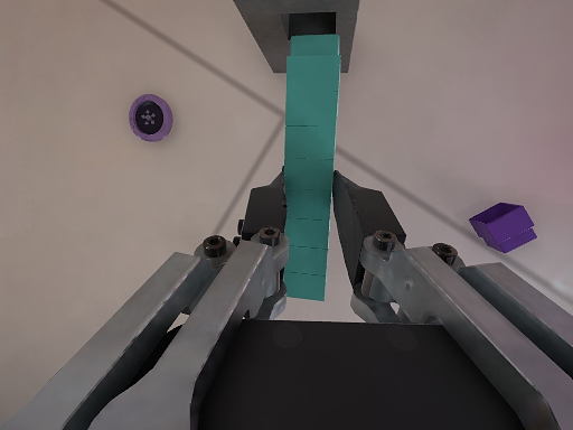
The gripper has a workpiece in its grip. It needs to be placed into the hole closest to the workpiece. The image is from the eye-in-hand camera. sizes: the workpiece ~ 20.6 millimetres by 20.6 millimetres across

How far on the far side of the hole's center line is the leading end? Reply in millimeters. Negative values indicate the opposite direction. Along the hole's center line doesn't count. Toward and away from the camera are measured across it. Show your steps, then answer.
Leading end at (316, 43), hole at (309, 27)
Gap along the axis ≈ 10.1 mm
Pushed straight in, it lands at (318, 16)
Its miss has a component of 11.3 px towards the camera
Scale that way ≈ 1.27 px/mm
Offset = 11.3 / 1.27 = 8.9 mm
Answer: -8.9

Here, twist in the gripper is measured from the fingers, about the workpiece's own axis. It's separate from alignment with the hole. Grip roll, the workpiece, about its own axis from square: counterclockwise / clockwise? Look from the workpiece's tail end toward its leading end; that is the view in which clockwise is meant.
counterclockwise

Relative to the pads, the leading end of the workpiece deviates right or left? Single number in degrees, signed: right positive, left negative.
0

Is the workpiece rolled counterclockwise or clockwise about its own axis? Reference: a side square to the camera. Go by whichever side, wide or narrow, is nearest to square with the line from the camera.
counterclockwise

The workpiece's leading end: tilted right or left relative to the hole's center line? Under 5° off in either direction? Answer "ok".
ok

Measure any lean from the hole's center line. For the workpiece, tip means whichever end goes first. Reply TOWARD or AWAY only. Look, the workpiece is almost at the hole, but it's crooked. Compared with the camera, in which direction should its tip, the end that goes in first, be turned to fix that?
AWAY

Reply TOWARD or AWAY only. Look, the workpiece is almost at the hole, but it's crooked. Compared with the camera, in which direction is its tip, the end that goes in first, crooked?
TOWARD

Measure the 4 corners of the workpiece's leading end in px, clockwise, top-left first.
(290, 35), (339, 33), (339, 50), (297, 51)

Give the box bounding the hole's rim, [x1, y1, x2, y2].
[279, 11, 336, 40]

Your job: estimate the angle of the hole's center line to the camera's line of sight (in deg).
65°

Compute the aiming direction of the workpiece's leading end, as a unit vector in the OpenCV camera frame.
[0.03, -0.97, -0.24]

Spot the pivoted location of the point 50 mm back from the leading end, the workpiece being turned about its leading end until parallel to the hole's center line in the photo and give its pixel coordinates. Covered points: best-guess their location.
(309, 166)

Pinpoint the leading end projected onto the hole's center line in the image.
(308, 52)
